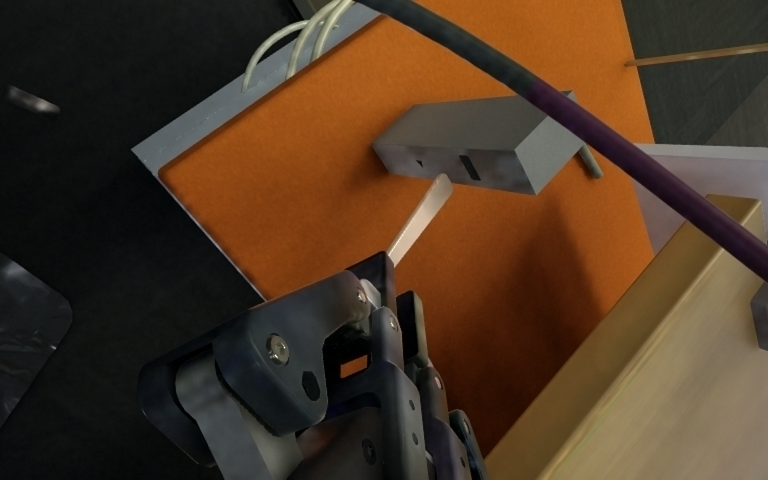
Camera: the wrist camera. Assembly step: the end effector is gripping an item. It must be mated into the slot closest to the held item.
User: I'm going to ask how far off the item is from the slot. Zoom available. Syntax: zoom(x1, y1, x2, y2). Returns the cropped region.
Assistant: zoom(370, 140, 490, 260)
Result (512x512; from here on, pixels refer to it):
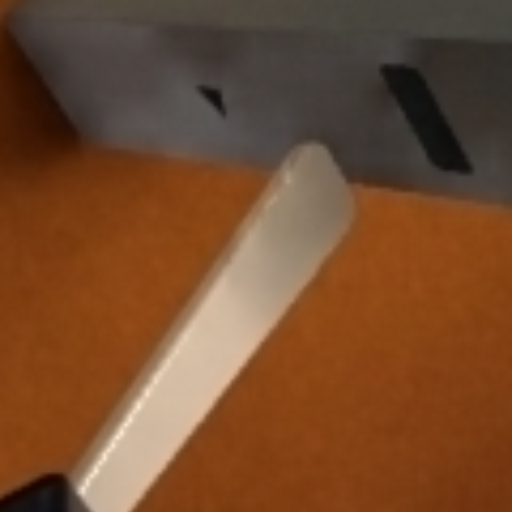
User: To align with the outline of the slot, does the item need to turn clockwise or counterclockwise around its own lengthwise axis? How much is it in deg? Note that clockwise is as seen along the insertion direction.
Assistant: 1 deg clockwise
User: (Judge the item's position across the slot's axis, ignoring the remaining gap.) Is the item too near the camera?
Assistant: No
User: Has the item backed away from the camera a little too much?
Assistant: Yes
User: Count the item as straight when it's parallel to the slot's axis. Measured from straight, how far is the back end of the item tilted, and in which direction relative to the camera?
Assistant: 18°, toward the camera
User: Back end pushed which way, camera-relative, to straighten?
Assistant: Away from the camera.
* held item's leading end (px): (332, 173)
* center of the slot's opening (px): (426, 119)
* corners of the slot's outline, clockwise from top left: (375, 63), (416, 66), (476, 175), (435, 169)
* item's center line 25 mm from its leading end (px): (233, 309)
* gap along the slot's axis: 11.8 mm
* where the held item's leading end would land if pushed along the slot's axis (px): (398, 108)
